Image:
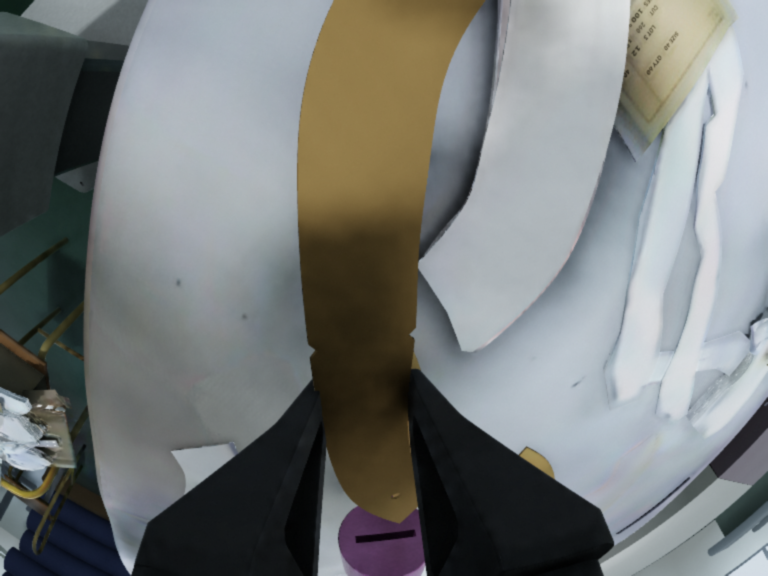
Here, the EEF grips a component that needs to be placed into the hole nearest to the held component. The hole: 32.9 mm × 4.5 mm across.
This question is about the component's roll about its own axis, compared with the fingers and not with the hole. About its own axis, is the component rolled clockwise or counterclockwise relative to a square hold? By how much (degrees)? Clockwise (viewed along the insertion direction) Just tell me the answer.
Counterclockwise, 17°

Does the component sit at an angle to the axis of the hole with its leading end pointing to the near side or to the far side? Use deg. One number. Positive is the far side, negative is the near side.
-1

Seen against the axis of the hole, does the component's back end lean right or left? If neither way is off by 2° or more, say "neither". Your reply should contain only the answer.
neither

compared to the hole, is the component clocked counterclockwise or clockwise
counterclockwise

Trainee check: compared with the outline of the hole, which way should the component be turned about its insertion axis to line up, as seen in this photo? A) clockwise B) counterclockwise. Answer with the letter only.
A
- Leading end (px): (399,522)
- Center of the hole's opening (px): (385,536)
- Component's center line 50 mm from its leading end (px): (404,469)
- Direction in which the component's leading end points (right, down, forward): [-0.01, 0.89, 0.46]
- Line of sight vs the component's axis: 26°
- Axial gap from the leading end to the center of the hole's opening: 22 mm
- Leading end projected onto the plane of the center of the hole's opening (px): (396,538)
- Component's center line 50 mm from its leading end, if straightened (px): (406,470)
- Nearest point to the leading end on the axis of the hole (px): (387,520)
